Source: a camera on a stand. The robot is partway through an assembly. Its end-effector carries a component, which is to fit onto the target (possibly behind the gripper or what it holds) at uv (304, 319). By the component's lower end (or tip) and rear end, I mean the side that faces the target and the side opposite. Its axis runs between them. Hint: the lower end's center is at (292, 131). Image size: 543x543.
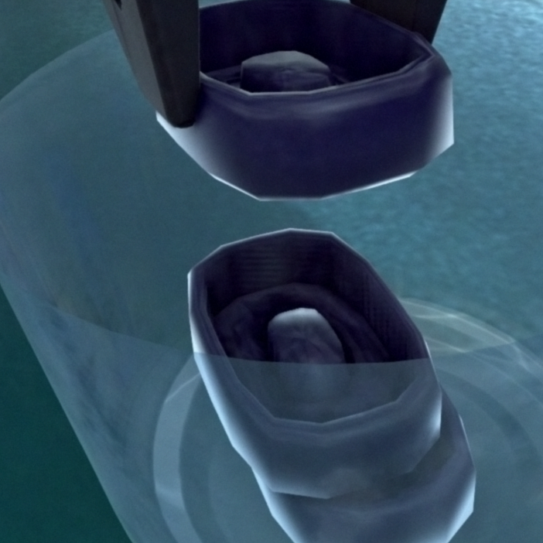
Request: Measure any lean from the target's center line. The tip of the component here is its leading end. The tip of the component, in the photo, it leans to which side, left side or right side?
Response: right
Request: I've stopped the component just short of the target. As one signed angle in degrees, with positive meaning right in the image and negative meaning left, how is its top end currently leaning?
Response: -3°
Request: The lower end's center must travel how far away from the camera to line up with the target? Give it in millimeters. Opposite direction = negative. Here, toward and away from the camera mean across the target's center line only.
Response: -0.3
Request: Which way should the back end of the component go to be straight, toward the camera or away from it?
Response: Toward the camera, by 9°.
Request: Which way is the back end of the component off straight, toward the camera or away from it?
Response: Away from the camera, by 9°.
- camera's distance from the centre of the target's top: 16.3 cm
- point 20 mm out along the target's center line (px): (299, 213)
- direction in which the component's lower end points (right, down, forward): [0.08, 0.90, 0.43]
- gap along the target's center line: 33.6 mm
